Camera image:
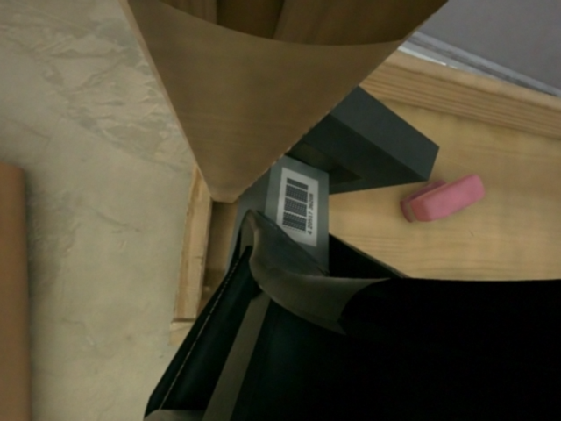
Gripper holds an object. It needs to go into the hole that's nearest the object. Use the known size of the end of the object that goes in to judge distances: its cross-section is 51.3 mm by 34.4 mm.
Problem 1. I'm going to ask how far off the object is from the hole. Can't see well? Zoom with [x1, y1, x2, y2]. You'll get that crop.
[200, 40, 440, 280]
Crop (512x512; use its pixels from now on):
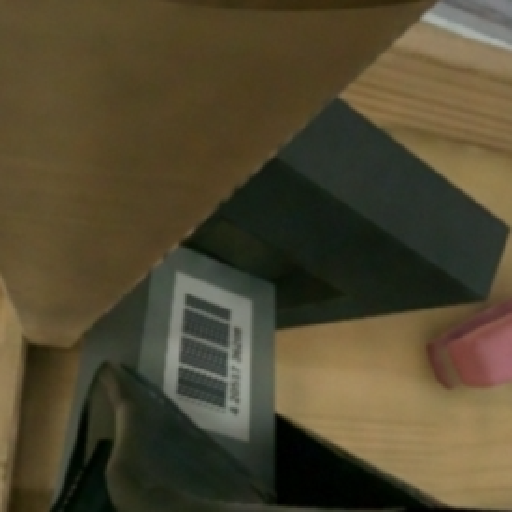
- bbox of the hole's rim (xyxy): [152, 219, 348, 316]
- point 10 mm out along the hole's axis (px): (225, 308)
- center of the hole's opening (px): (238, 277)

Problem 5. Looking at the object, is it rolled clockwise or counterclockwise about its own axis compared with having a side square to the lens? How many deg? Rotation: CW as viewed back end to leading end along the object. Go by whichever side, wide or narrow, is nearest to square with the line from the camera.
24° clockwise
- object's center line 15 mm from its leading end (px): (167, 354)

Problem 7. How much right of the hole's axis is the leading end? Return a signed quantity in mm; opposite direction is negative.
-13.9

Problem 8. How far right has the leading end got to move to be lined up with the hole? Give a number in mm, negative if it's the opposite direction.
13.9
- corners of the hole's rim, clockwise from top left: (152, 264), (224, 219), (348, 295), (246, 316)

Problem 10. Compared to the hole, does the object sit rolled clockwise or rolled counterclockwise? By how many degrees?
1° clockwise
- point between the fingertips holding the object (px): (215, 373)
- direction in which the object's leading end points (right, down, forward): [0.09, -0.86, 0.50]

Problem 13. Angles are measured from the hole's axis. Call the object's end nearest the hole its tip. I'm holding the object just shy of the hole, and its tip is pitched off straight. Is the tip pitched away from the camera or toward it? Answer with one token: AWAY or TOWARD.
AWAY
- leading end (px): (171, 309)
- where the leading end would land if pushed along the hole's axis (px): (194, 259)
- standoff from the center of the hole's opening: 16.4 mm

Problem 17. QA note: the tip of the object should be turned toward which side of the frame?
Right

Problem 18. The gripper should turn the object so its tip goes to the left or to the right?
So the tip goes to the right.
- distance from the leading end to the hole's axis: 13.9 mm
